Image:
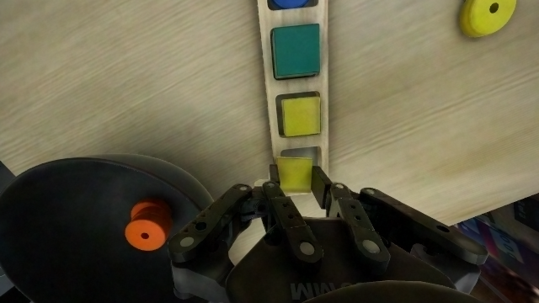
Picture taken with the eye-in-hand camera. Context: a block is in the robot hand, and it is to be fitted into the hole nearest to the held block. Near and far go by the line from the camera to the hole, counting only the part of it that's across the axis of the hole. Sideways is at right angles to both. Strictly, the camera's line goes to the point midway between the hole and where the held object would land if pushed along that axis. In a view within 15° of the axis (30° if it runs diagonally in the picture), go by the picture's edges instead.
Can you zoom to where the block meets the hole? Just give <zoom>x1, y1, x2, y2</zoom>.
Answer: <zoom>230, 140, 330, 240</zoom>
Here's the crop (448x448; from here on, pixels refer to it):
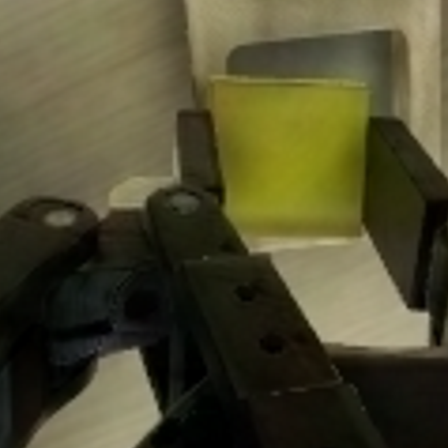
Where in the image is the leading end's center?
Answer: [278, 152]
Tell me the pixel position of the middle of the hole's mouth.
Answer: [320, 121]
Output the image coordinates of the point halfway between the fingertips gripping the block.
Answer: [282, 155]
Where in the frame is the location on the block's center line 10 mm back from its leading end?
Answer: [287, 160]
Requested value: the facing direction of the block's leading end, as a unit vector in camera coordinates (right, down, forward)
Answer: [-0.04, -0.05, 1.00]
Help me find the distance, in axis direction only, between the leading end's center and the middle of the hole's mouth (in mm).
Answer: 5.0
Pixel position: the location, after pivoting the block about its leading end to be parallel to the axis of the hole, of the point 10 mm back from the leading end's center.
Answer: [286, 172]
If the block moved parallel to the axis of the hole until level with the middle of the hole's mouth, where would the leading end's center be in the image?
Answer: [275, 142]
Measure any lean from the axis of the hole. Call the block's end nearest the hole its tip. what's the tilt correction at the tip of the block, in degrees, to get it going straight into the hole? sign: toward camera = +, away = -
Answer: +13°
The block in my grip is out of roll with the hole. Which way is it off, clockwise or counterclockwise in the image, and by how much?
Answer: Clockwise, by 9°.
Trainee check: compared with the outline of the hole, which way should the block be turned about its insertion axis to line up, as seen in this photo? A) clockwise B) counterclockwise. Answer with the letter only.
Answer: B
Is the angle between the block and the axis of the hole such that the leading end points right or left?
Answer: left
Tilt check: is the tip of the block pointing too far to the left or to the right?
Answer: left
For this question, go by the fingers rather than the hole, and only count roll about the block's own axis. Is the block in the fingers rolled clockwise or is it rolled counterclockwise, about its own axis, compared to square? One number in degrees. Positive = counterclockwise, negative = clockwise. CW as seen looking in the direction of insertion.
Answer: 0
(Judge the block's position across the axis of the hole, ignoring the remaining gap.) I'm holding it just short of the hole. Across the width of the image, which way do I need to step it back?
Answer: To the right.
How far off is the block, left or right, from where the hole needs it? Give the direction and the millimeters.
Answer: 11.0 mm left
